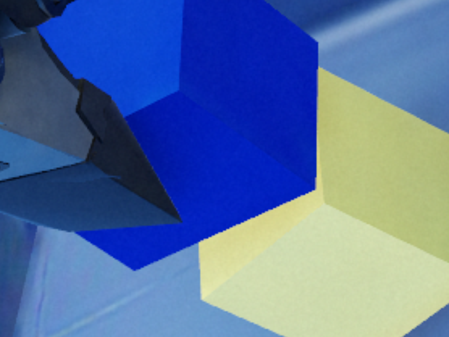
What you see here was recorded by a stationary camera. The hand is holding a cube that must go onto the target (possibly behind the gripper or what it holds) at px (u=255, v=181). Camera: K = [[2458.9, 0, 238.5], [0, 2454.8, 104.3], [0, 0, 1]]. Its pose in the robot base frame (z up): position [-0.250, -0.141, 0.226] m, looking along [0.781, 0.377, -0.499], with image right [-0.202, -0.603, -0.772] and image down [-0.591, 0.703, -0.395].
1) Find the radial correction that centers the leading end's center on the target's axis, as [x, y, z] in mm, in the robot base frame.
[-3.9, -0.6, 0.0]

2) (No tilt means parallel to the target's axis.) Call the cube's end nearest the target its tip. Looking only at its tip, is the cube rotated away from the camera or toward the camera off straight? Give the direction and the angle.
Away from the camera, 7°

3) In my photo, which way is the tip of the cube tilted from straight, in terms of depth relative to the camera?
Away from the camera

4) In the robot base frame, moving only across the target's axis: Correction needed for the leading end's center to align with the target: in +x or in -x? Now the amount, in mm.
-x, 3.9 mm

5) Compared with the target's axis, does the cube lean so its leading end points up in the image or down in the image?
Down

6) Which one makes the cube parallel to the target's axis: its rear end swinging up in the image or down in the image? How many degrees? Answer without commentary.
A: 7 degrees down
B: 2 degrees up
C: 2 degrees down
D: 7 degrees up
A

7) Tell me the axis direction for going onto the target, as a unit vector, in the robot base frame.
[0.00, 0.00, -1.00]

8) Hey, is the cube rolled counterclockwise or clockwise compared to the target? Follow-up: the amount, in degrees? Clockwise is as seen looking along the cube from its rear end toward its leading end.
Clockwise, 7 degrees

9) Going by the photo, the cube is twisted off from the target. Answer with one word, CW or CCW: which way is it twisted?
CW

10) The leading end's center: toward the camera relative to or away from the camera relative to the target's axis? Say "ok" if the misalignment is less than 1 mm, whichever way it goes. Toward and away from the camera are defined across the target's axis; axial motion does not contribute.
Away

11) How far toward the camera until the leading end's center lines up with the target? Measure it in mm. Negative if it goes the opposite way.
3.8

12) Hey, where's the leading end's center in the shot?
(226, 157)

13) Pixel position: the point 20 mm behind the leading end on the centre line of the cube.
(137, 94)

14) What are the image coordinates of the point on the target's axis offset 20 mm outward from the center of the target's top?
(150, 129)

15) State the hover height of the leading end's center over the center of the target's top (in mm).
4.2 mm

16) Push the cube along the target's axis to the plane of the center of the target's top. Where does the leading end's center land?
(247, 167)

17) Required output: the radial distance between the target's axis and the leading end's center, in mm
4.0 mm
